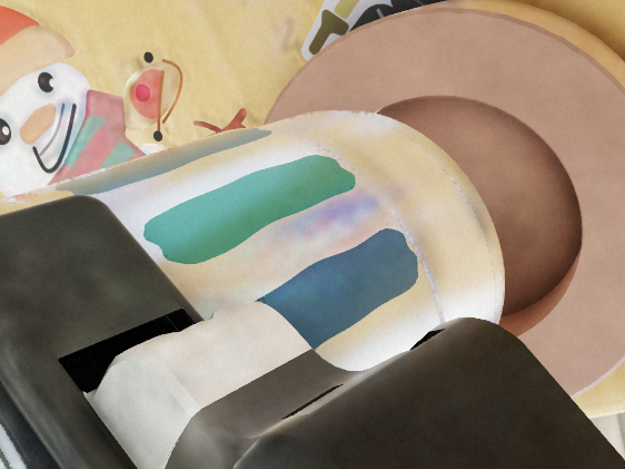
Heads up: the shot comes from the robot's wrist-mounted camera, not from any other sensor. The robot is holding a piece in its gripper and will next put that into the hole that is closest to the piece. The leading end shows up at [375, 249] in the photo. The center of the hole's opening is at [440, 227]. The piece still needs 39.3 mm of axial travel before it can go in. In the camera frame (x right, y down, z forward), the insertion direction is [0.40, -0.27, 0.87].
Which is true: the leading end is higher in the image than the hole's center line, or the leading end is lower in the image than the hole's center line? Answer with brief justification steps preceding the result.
Leading end at [375, 249], hole at [440, 227]
Gap along the axis ≈ 39.3 mm
Pushed straight in, it lands at [417, 201]
Its miss has a component of 22.6 px toward the top of the picture
Scale that way ≈ 3.53 px/mm
Offset = 22.6 / 3.53 = 6.4 mm
=> Higher
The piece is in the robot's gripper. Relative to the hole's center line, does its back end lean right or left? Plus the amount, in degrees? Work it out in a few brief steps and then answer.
Leading end at [375, 249]
50 mm back along its center line: [222, 343]
If it were straight, that would be at [293, 341]
The difference has a component of 78.1 px left
At about 5.1 px/mm, that's 78.1 / 5.1 = 15.3 mm
Its back end leans asin(15.3 / 50) = 18° that way, so its leading end points right
=> 18 deg left
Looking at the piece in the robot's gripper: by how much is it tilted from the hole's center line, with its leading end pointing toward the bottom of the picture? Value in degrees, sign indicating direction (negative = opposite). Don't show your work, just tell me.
-6
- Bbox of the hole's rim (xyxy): [316, 96, 581, 350]
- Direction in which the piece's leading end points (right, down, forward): [0.66, -0.32, 0.68]
